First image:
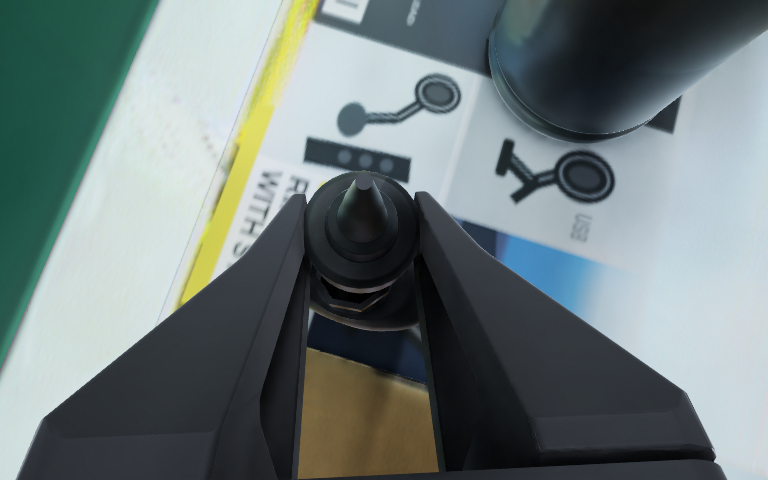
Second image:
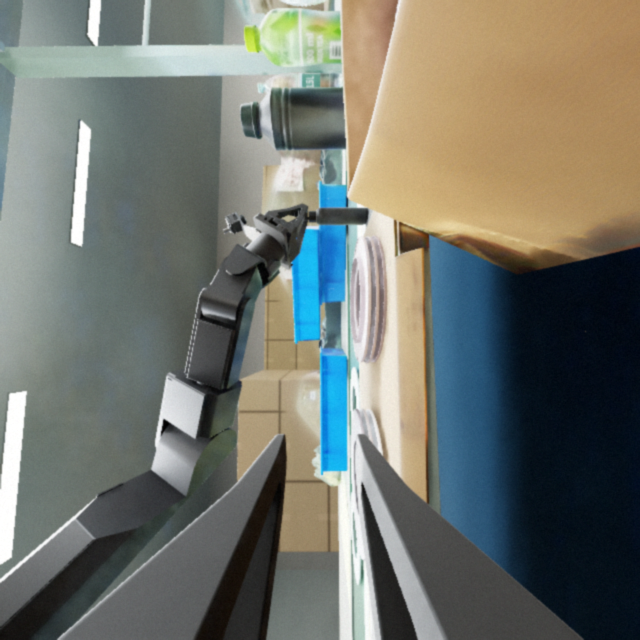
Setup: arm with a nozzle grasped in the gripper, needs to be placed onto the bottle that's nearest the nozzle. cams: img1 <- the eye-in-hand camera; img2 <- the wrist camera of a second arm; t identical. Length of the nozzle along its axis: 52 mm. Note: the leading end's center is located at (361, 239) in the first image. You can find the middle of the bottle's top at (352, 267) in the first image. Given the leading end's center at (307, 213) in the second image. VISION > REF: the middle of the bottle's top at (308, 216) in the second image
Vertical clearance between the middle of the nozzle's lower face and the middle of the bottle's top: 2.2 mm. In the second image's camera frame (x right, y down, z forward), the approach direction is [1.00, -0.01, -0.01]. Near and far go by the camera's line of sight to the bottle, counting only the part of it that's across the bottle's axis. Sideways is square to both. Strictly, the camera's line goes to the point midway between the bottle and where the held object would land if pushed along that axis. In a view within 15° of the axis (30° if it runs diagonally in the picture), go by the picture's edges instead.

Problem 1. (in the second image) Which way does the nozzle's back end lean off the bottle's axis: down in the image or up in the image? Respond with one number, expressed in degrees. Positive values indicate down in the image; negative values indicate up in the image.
0
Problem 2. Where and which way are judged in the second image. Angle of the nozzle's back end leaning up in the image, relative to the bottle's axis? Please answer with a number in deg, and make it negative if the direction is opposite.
0
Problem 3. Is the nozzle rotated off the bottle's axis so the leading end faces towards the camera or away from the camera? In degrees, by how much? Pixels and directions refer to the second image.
1° away
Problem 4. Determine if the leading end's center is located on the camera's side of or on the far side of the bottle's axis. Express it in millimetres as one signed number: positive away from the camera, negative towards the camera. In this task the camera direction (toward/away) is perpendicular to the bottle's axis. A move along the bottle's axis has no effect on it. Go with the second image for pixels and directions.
2.9
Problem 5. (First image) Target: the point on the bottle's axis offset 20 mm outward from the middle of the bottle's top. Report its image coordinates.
(350, 255)
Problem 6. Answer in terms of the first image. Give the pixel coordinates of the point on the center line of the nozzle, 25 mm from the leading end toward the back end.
(362, 218)
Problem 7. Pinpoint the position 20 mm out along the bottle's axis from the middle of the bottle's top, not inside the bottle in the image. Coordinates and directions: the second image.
(298, 216)
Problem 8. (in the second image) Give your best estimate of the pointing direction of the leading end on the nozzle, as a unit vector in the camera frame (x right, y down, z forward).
[1.00, -0.01, 0.01]
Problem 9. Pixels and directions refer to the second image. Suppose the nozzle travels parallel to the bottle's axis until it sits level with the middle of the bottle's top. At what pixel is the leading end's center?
(308, 213)
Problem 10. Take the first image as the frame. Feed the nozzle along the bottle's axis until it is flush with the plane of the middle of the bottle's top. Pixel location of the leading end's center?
(361, 241)
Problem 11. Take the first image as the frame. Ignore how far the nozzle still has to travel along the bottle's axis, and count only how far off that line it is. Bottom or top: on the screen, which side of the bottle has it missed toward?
top
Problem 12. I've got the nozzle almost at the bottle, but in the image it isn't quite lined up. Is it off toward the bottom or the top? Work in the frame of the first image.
top
